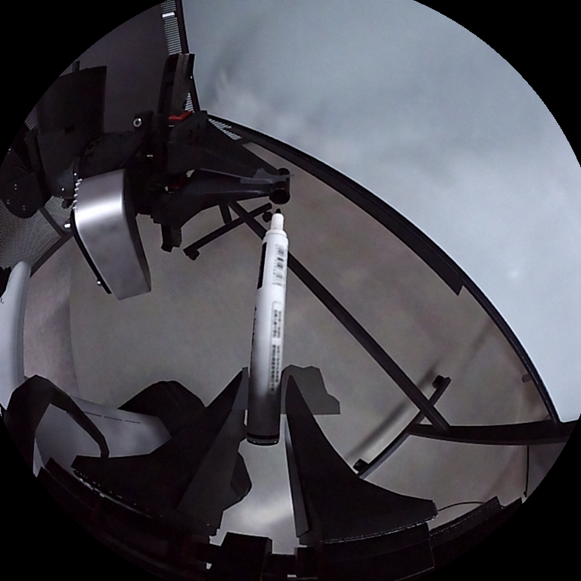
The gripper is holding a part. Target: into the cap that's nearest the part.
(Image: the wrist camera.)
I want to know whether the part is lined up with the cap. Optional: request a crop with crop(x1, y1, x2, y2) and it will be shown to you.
crop(230, 140, 330, 240)
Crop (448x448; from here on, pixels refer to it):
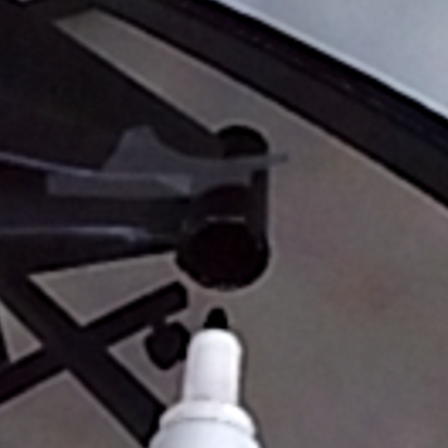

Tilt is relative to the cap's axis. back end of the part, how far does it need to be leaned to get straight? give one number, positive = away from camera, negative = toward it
-10°

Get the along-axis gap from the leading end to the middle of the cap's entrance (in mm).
10 mm

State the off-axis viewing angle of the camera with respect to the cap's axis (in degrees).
33°

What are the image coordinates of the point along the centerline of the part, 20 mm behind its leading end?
x=207, y=412

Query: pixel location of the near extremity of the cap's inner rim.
x=227, y=223

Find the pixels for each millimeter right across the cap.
6.5

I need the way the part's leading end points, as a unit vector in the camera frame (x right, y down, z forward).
[0.04, -0.92, 0.39]

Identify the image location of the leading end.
x=217, y=309

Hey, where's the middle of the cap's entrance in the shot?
x=223, y=254

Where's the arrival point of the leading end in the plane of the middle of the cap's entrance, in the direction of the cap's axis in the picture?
x=222, y=271
